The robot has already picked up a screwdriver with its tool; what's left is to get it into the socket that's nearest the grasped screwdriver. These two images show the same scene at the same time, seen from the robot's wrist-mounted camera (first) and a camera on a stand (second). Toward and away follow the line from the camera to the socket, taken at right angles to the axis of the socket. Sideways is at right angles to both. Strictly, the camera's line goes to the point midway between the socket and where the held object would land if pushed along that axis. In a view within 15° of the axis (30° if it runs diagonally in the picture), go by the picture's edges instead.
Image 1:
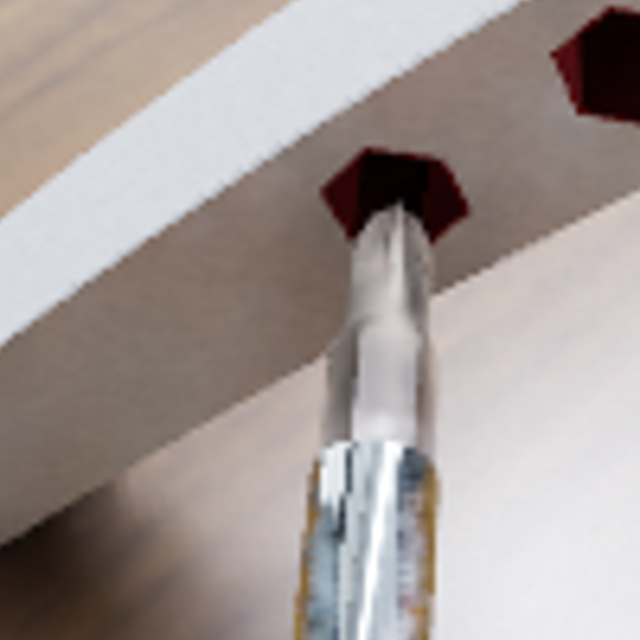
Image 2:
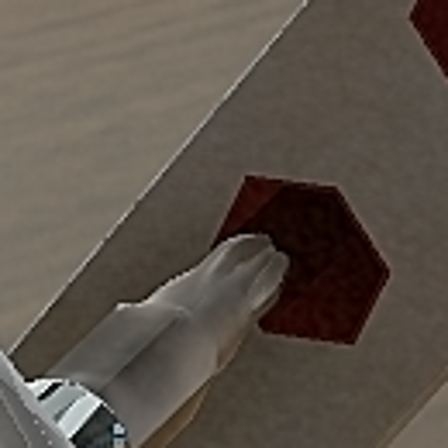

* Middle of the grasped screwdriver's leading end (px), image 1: (396, 213)
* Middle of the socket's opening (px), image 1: (395, 200)
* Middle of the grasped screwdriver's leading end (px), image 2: (267, 254)
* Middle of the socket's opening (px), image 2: (300, 260)
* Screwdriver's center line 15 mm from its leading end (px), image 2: (147, 370)
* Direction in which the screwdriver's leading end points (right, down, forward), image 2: [0.46, -0.42, 0.78]
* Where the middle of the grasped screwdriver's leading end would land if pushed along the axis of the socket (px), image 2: (296, 227)
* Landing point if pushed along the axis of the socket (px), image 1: (399, 180)

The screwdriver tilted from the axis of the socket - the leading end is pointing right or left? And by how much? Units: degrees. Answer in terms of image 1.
0.0°

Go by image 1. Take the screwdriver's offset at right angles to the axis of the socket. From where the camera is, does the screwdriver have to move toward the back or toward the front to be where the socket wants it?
back

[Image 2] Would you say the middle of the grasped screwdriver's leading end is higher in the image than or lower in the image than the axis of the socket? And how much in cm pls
Higher, 0.2 cm
